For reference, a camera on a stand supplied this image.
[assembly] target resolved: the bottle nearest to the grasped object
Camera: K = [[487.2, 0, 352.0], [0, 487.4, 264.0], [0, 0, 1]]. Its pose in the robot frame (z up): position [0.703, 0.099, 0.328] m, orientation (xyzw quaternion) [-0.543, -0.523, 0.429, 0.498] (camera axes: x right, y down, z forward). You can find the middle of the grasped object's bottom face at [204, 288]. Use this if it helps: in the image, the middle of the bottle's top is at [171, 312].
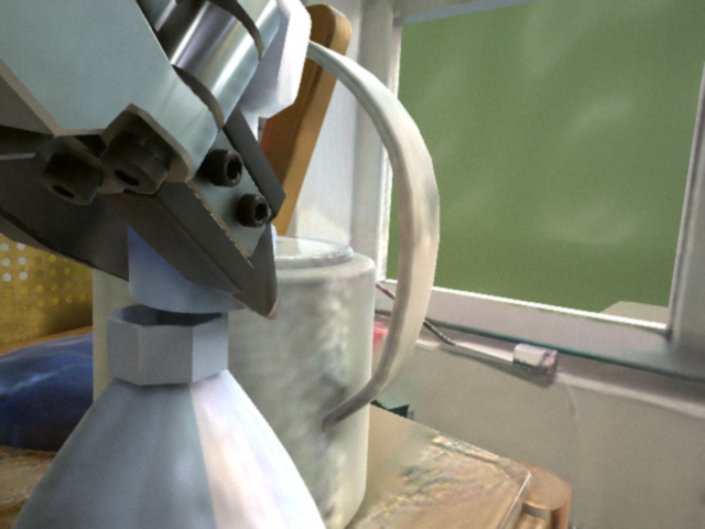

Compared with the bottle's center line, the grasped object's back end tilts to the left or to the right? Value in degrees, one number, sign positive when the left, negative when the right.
0

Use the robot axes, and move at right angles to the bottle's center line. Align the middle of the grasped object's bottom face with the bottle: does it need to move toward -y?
yes

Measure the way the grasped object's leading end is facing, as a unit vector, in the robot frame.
[-0.12, -0.03, -0.99]

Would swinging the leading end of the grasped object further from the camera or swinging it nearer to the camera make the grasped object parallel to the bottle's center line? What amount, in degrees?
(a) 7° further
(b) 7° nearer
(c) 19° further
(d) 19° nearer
b

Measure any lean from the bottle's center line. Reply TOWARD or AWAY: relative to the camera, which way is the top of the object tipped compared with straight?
TOWARD

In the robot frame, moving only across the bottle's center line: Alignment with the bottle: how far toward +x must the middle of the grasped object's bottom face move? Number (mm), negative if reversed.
3.5

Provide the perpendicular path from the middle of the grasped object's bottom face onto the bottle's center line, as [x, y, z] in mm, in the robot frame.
[3.5, -6.5, 0.0]

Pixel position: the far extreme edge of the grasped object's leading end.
[202, 269]

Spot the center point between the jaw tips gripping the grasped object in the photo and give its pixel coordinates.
[219, 296]

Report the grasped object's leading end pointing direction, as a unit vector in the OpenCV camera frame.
[-0.09, 0.96, 0.26]

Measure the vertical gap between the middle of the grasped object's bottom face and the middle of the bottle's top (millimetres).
5.3 mm
